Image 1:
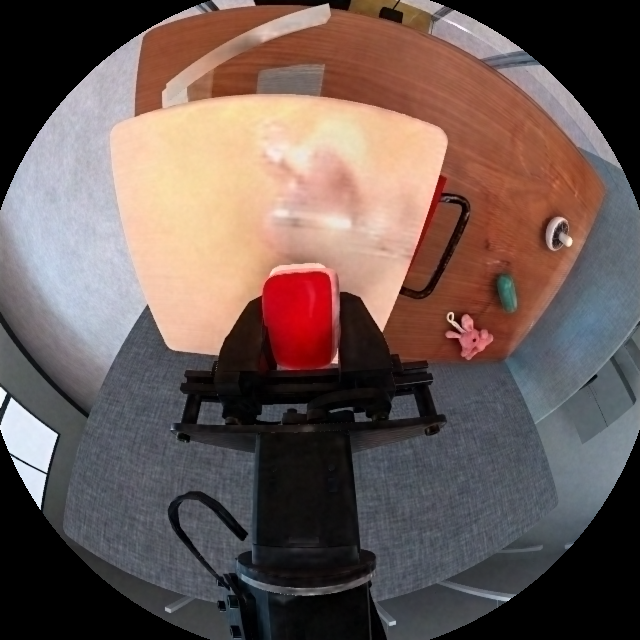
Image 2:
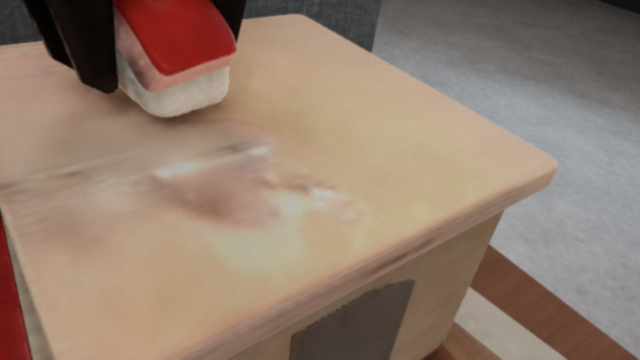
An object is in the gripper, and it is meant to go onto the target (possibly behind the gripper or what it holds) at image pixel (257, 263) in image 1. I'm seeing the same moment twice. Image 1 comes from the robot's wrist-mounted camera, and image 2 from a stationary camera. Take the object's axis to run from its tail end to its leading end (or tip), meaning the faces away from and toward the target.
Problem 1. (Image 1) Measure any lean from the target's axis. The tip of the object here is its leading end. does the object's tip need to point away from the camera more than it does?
no
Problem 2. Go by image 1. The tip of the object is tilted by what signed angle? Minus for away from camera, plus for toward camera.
-5.1°
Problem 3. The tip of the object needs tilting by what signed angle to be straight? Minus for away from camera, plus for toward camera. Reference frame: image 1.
+5.1°
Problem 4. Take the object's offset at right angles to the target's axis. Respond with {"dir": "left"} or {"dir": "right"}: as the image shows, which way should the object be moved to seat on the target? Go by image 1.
{"dir": "left"}
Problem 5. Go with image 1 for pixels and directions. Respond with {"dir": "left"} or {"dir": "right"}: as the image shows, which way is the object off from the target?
{"dir": "right"}
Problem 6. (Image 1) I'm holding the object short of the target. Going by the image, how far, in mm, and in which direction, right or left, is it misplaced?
25.7 mm, right
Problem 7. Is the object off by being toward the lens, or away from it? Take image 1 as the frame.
Away from the lens, 16.2 mm.
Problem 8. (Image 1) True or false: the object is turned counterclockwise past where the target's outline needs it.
True
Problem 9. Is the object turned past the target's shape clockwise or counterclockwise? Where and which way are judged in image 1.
counterclockwise
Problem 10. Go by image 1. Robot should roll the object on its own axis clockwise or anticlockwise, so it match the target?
clockwise
